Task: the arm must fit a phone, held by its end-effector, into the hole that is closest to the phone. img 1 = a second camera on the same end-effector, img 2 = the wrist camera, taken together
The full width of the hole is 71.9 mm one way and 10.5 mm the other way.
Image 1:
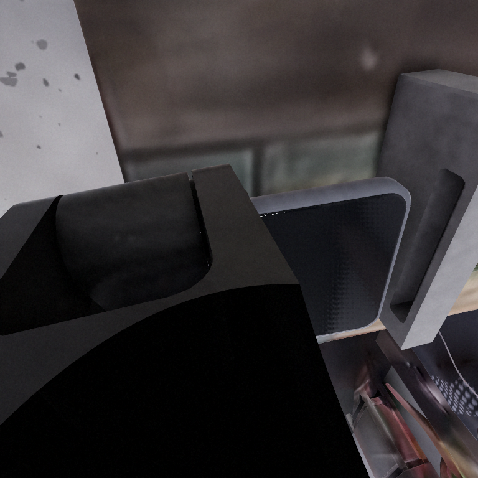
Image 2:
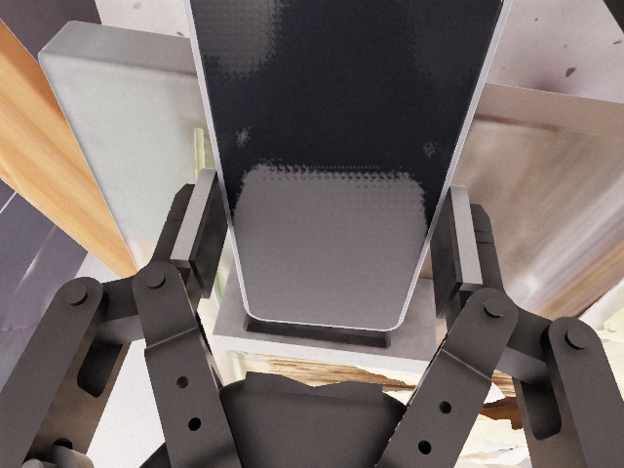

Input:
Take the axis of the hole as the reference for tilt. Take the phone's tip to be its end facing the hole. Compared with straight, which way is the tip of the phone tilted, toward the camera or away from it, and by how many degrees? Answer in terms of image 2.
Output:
Toward the camera, 4.5°

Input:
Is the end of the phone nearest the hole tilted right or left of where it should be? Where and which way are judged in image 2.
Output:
right

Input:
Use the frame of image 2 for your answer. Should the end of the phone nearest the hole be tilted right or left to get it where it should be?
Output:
left

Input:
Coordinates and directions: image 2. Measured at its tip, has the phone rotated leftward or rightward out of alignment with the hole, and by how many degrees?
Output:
Rightward, 1.5°

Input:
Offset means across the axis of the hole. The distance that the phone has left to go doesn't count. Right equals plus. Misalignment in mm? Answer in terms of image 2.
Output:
2.0 mm

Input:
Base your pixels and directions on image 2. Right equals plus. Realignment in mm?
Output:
-2.0 mm
